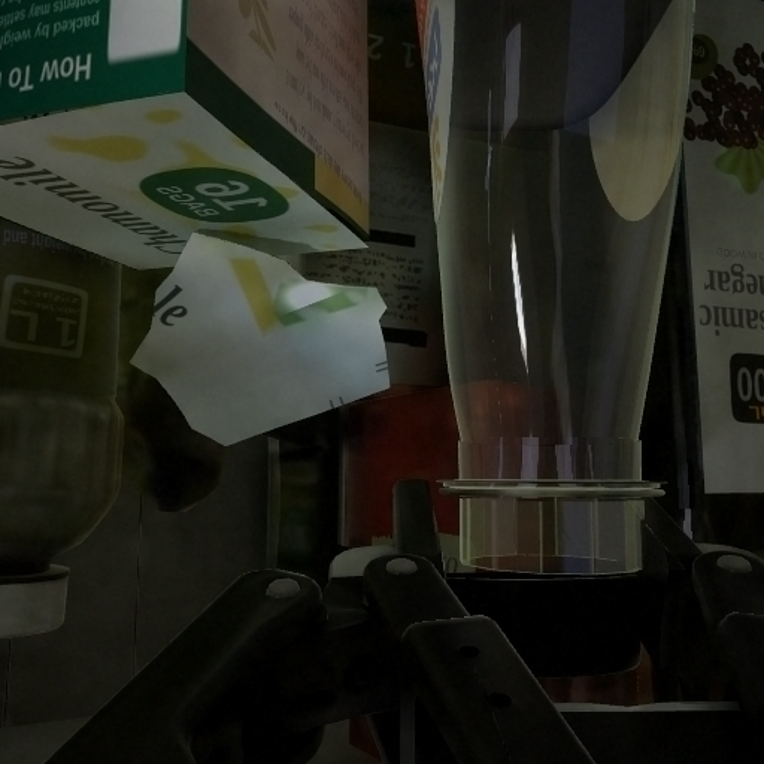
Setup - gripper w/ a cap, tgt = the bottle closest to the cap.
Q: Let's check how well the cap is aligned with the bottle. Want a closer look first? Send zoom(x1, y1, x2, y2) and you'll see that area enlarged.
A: zoom(300, 370, 680, 750)
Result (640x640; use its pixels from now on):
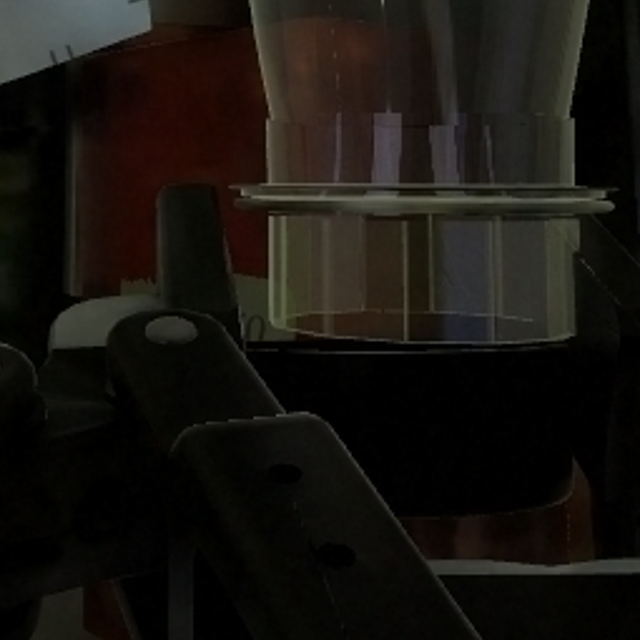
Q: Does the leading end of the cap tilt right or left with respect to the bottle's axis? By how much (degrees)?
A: left, 2 deg
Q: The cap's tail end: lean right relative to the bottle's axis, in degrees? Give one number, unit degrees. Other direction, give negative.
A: 2
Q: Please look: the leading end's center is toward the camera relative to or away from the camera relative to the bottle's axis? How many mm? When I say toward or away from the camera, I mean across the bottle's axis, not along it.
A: Hard to tell from this view: somewhere between 3.0 mm toward and 9.0 mm away. A closer look or another angle would help.
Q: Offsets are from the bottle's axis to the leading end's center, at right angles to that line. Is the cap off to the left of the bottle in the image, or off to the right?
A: It's off to the left.
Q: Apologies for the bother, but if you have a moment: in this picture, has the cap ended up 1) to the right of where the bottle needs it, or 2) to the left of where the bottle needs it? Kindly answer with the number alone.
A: 2
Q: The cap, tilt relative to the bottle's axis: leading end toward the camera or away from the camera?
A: away
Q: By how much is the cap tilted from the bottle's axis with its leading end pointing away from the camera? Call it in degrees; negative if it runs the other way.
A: 4
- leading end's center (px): (383, 343)
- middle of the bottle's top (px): (419, 325)
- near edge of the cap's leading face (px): (380, 351)
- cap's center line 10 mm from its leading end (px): (387, 434)
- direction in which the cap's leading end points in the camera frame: [-0.01, -0.98, 0.20]
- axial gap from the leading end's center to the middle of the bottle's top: 2.2 mm
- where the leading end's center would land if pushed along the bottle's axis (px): (383, 324)
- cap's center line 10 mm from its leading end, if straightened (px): (384, 433)
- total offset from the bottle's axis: 4.1 mm
